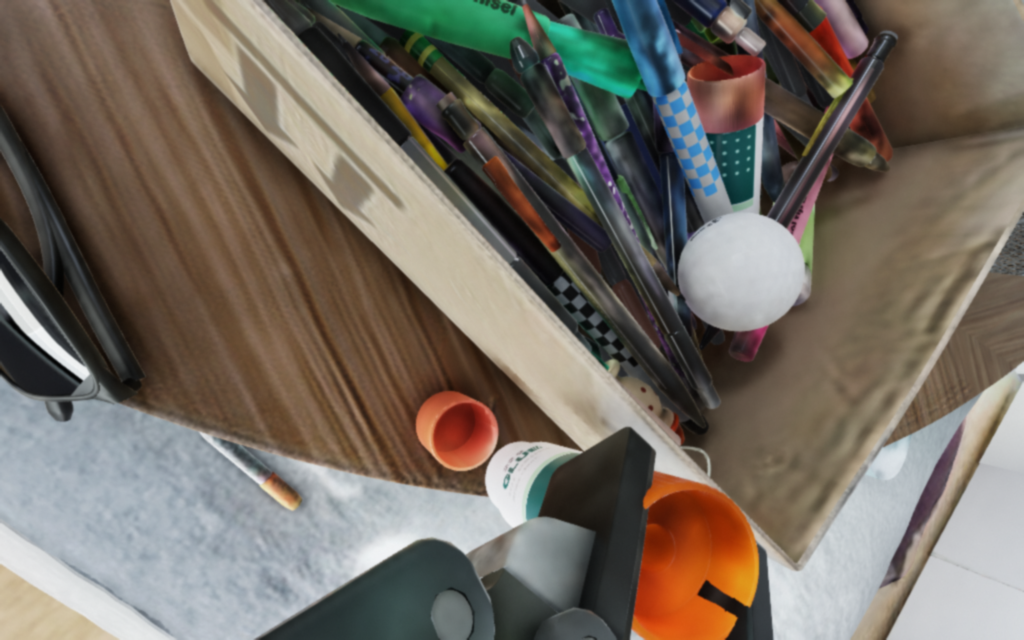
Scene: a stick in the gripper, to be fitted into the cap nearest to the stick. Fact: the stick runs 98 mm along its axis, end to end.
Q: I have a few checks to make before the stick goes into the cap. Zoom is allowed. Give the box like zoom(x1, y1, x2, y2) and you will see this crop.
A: zoom(410, 340, 600, 530)
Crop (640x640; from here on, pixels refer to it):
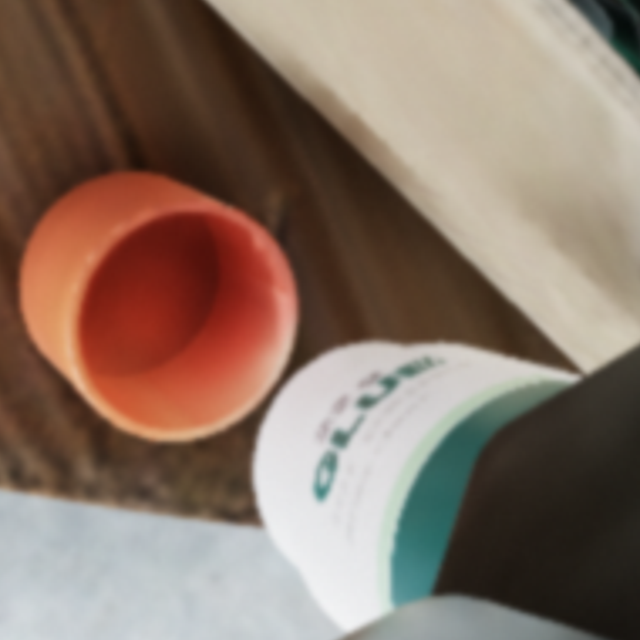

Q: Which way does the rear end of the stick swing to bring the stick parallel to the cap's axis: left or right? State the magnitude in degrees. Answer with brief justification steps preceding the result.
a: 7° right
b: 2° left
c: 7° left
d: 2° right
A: Leading end at (373, 466)
20 mm back along its center line: (437, 500)
If it were straight, that would be at (464, 532)
The difference has a component of 25.3 px left
At about 10.63 px/mm, that's 25.3 / 10.63 = 2.4 mm
Its rear end leans asin(2.4 / 20) = 7° that way, so its leading end points right
Answer: a

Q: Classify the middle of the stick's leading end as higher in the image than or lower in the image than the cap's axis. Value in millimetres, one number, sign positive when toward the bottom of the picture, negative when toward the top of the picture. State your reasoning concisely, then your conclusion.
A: Leading end at (373, 466), cap at (185, 321)
Gap along the axis ≈ 32.1 mm
Pushed straight in, it lands at (259, 384)
Its miss has a component of 70.7 px toward the bottom of the picture
Scale that way ≈ 9.02 px/mm
Offset = 70.7 / 9.02 = 7.8 mm
Answer: 7.8

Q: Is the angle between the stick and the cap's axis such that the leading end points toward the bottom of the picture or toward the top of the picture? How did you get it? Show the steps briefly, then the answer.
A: Leading end at (373, 466)
20 mm back along its center line: (437, 500)
If it were straight, that would be at (464, 532)
The difference has a component of 34.5 px toward the top of the picture
At about 11.51 px/mm, that's 34.5 / 11.51 = 3.0 mm
Its rear end leans asin(3.0 / 20) = 9° that way, so its leading end points toward the bottom of the picture
Answer: Down

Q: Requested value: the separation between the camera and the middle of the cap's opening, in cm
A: 21.8 cm

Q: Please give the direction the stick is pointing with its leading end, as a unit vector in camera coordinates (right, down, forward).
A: [-0.26, 0.12, 0.96]

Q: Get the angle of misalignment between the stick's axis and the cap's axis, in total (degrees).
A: 11°
